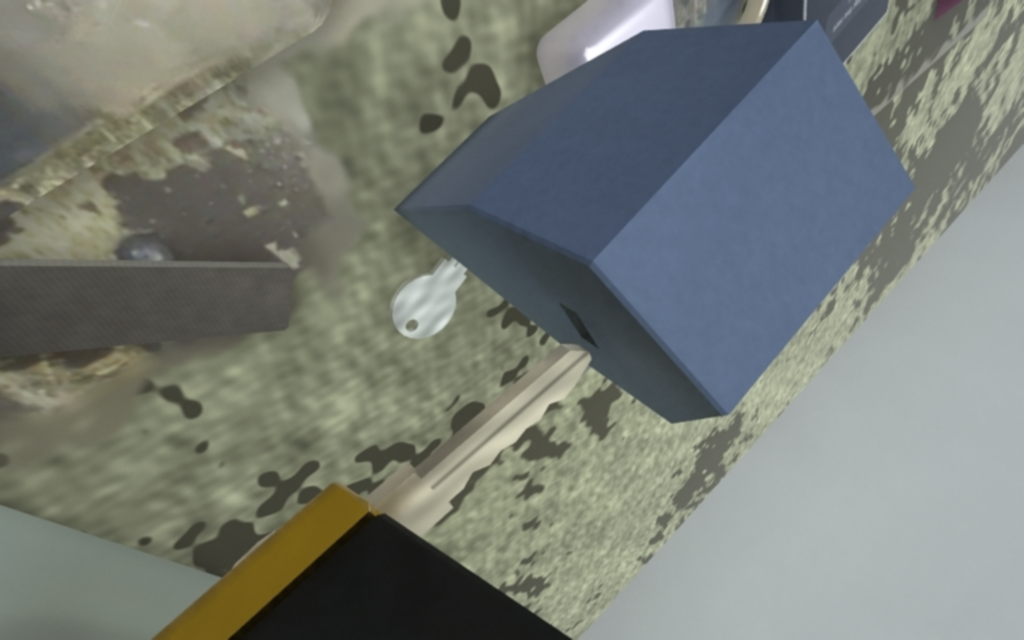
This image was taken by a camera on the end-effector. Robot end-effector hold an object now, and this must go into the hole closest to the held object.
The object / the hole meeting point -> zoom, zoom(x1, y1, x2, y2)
zoom(400, 210, 710, 520)
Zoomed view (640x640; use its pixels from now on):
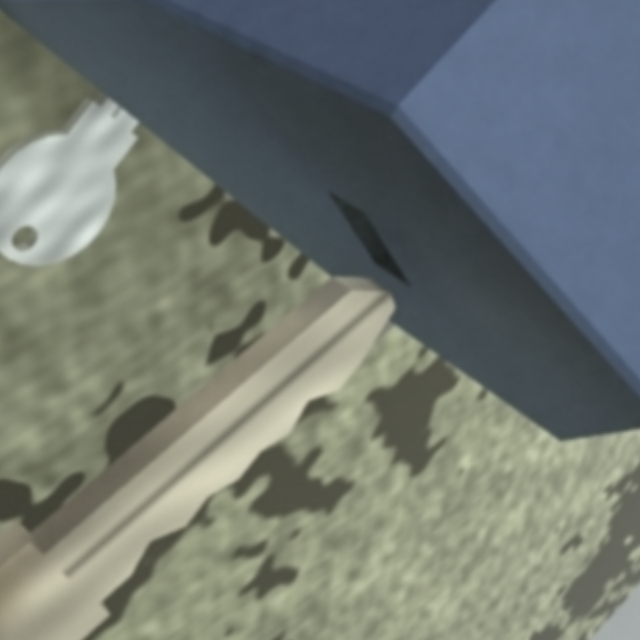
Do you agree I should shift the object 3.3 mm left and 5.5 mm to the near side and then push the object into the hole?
Not yet. That move goes the wrong way. Tilt the object's rear end 6.5° right and 6.9° to the far side, pivoting on its leading end. Move the object 3.3 mm left and 5.5 mm to the far side. Then slide it straight in.
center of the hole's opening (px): (370, 240)
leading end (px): (382, 289)
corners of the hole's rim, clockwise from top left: (332, 196), (365, 216), (407, 282), (375, 261)
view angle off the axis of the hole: 77.5°
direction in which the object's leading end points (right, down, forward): [0.76, -0.62, 0.22]
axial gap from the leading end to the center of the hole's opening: 3.5 mm
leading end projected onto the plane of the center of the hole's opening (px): (411, 256)
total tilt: 9.5°
